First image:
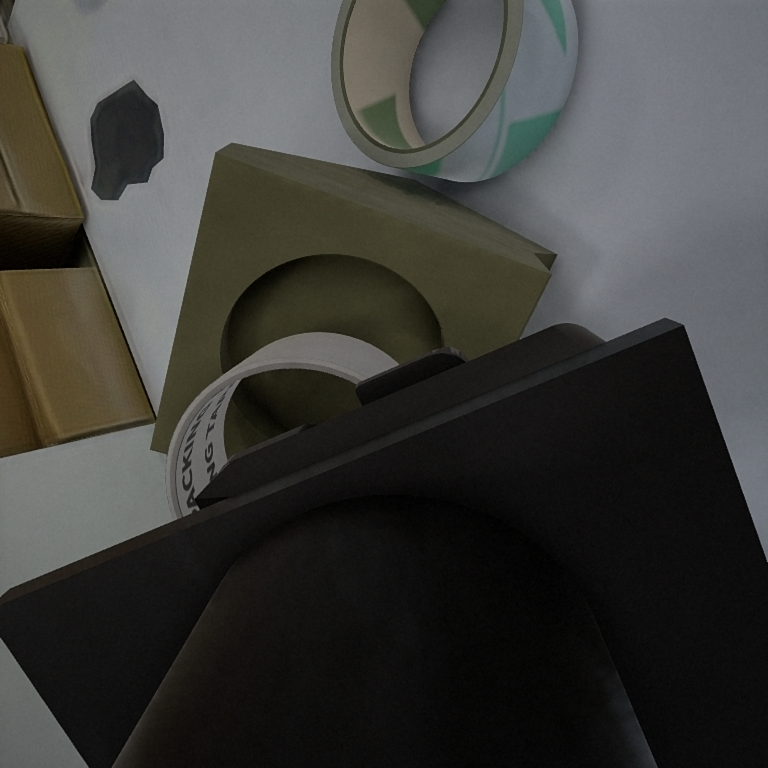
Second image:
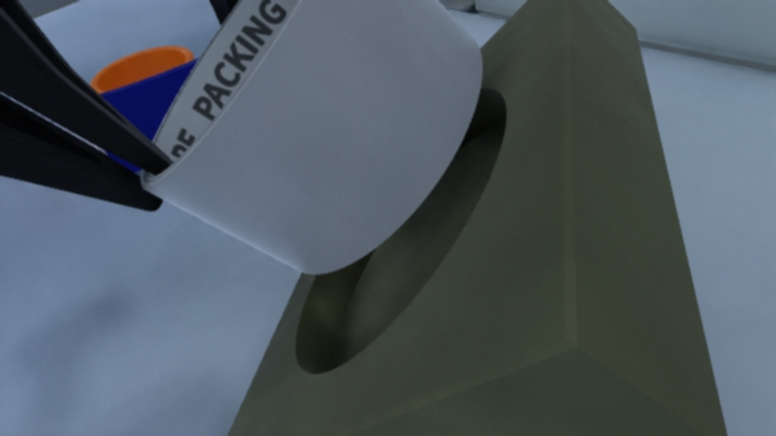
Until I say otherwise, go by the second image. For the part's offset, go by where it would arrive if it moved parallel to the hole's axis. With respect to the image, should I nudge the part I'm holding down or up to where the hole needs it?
down
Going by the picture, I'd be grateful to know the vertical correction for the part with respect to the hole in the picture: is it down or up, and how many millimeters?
Down, 14 mm
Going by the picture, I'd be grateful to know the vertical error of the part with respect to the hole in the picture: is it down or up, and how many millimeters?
Up, 14 mm
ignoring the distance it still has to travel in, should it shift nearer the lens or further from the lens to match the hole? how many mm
nearer the lens, 23 mm
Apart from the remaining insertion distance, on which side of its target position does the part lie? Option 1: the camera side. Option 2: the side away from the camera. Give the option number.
2
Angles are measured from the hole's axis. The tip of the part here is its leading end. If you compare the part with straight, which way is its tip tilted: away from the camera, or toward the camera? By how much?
Away from the camera, 15 degrees
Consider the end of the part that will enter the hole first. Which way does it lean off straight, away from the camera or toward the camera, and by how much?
Away from the camera, 15°
